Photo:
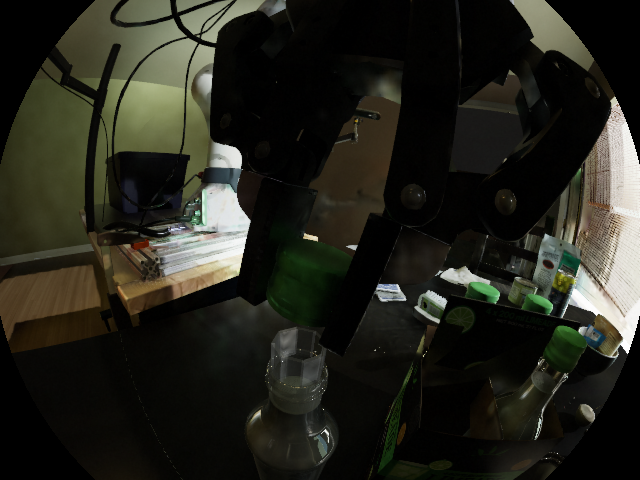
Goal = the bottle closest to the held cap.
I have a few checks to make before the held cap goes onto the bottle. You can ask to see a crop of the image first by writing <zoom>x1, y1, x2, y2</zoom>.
<zoom>230, 210, 430, 410</zoom>
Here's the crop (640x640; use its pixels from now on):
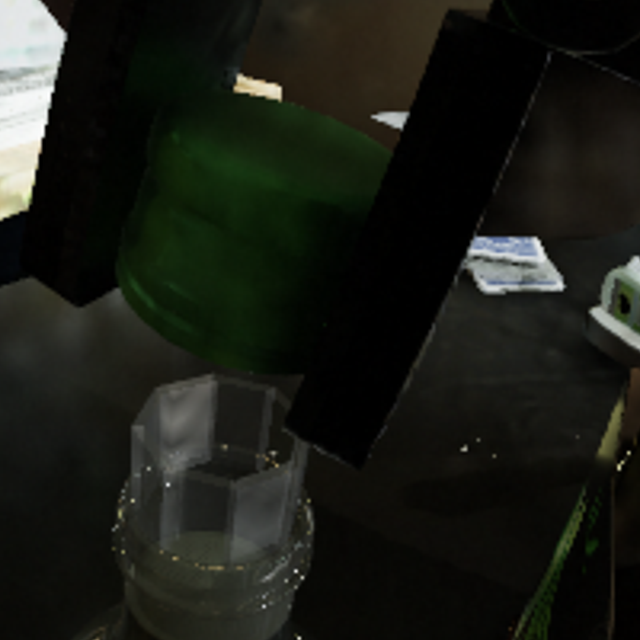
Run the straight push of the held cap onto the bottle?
No. Swing the held cap's top 12° to the left, pivoting on its leading end. Then guide it straight on.
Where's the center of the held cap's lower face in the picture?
[238, 296]
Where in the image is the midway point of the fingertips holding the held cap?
[220, 332]
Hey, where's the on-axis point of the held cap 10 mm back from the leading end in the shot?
[269, 209]
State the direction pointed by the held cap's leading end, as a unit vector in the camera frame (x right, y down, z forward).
[-0.31, 0.92, 0.24]
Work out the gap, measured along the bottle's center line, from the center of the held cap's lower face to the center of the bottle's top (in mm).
17.4 mm
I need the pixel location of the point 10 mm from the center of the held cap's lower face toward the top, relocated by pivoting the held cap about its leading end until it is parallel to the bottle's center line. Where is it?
[248, 204]
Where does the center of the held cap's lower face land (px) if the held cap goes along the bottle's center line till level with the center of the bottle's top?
[225, 427]
